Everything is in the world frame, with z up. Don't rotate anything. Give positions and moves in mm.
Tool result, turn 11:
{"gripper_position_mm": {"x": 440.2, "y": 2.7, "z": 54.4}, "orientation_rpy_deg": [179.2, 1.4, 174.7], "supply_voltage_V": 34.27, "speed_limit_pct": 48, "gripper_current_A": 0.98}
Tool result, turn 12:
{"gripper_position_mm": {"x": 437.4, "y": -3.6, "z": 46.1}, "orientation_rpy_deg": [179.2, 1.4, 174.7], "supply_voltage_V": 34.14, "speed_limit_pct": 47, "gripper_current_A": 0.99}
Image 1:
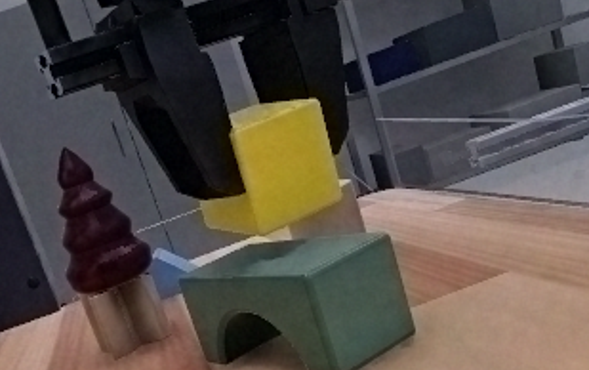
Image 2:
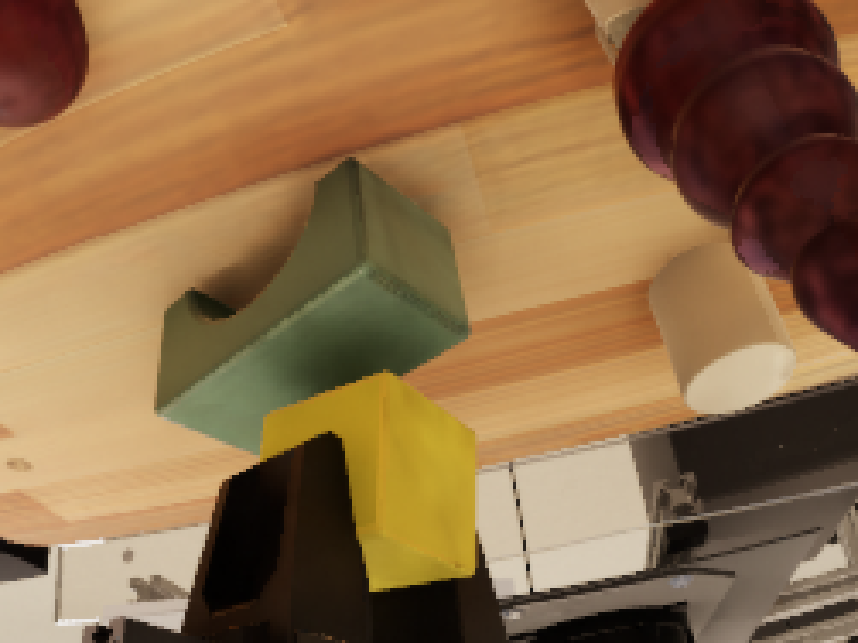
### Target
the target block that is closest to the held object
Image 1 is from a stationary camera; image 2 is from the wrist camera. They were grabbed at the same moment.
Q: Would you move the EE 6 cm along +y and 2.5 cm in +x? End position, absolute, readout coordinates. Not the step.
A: {"x": 462.4, "y": 56.4, "z": 46.1}
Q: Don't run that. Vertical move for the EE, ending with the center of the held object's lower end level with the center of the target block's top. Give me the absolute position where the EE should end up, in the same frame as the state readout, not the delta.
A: {"x": 437.4, "y": -3.6, "z": 37.3}
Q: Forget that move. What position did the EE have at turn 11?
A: {"x": 440.2, "y": 2.7, "z": 54.4}
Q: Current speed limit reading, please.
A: 47%
